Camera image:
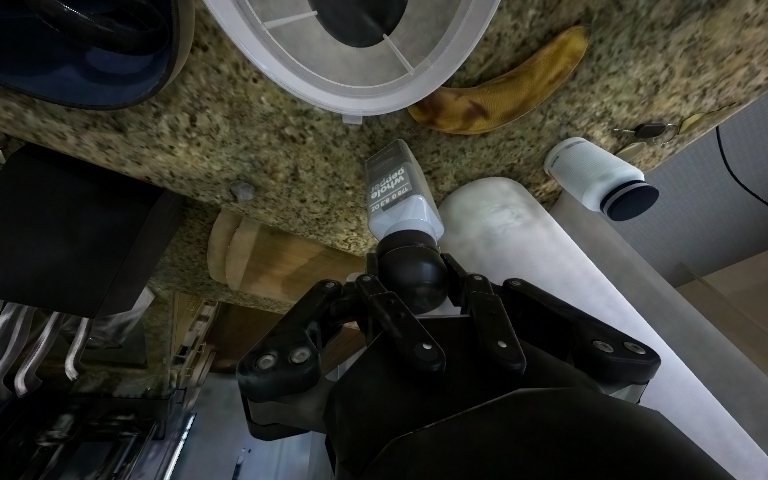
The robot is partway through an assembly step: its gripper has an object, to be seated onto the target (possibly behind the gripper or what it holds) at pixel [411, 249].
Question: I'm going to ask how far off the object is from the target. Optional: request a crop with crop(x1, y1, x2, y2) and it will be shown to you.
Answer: crop(350, 190, 470, 310)
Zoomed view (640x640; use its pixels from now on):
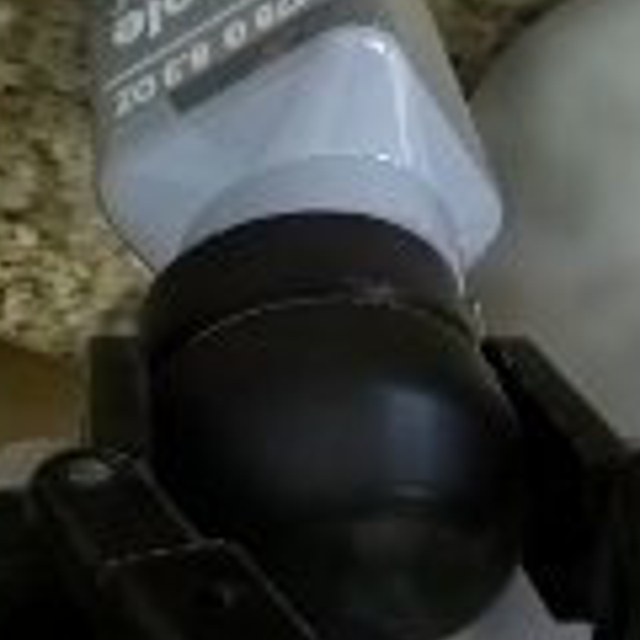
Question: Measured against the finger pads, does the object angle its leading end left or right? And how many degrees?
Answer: 1° left
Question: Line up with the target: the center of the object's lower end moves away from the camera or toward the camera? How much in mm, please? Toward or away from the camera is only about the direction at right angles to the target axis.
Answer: 3.5 mm away
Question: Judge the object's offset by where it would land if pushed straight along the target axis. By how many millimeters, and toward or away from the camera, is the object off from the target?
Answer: 3.5 mm toward the camera.
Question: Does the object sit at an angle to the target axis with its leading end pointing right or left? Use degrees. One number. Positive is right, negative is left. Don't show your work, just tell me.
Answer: 2
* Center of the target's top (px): (327, 316)
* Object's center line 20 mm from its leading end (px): (316, 440)
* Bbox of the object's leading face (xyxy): [134, 207, 460, 422]
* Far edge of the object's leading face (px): (318, 418)
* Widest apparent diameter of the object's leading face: 328 px
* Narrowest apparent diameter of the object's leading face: 212 px
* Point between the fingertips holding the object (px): (305, 394)
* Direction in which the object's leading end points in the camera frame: [-0.06, -0.73, 0.68]
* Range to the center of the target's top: 18.3 cm
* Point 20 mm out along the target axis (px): (350, 423)
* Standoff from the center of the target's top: 3.6 mm
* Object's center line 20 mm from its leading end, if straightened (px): (319, 435)
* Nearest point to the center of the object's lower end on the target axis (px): (331, 334)
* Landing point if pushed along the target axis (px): (294, 306)
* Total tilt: 3°
